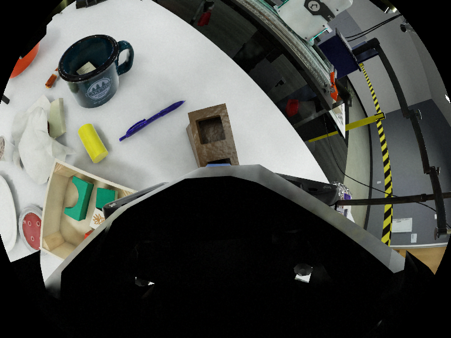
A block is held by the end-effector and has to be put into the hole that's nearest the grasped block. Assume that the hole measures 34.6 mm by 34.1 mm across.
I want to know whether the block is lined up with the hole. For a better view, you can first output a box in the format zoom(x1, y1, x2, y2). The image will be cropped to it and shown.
zoom(170, 130, 270, 230)
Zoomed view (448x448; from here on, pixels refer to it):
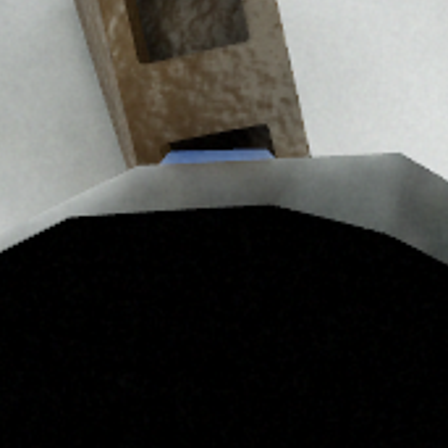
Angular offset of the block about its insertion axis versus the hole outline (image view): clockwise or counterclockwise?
clockwise
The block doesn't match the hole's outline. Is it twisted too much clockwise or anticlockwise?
clockwise
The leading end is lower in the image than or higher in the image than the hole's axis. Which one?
Lower
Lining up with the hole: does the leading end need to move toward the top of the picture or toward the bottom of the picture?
Up
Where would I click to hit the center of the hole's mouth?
(226, 188)
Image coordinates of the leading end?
(220, 202)
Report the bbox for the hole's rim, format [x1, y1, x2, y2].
[158, 120, 292, 252]
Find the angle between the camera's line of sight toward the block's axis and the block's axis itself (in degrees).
8
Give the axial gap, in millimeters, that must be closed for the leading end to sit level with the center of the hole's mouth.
Can't tell exactly from nearly end-on: probably 4 to 27 mm. A side view would settle it.
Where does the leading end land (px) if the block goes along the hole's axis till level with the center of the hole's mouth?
(224, 193)
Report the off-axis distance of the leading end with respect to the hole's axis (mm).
1.7
